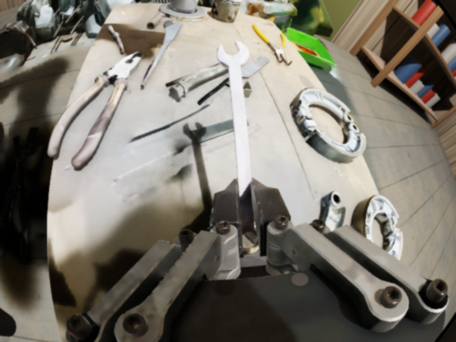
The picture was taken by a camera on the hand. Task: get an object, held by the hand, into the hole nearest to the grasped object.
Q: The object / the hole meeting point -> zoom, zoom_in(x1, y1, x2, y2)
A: zoom_in(180, 170, 320, 310)
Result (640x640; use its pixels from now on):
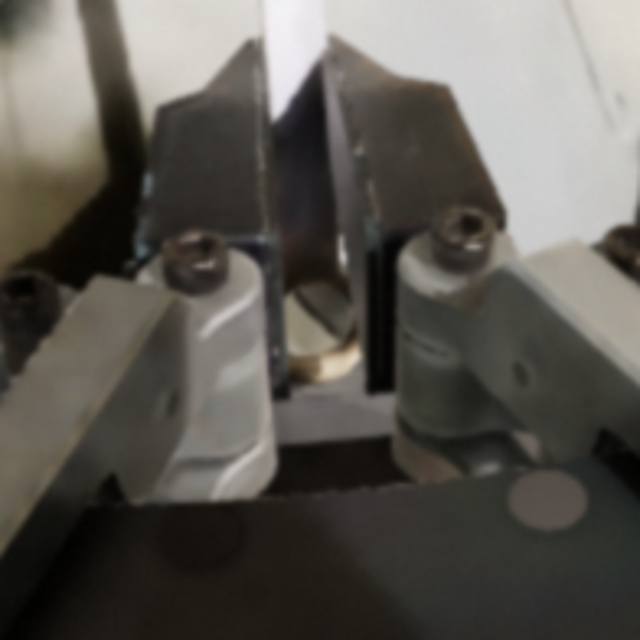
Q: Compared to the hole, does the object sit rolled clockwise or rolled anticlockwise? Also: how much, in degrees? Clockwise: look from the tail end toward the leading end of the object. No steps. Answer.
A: Anticlockwise, 3.3°
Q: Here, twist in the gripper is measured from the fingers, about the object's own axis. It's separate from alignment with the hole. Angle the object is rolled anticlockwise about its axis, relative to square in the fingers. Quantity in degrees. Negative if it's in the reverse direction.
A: 3.7
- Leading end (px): (312, 378)
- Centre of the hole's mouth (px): (312, 384)
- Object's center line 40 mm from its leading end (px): (296, 91)
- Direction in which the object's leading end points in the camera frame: [0.06, 1.00, -0.07]
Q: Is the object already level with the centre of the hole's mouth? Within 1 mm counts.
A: Yes
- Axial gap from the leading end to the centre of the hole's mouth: 0 mm
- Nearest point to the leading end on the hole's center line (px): (312, 382)
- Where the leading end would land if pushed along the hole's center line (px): (312, 380)
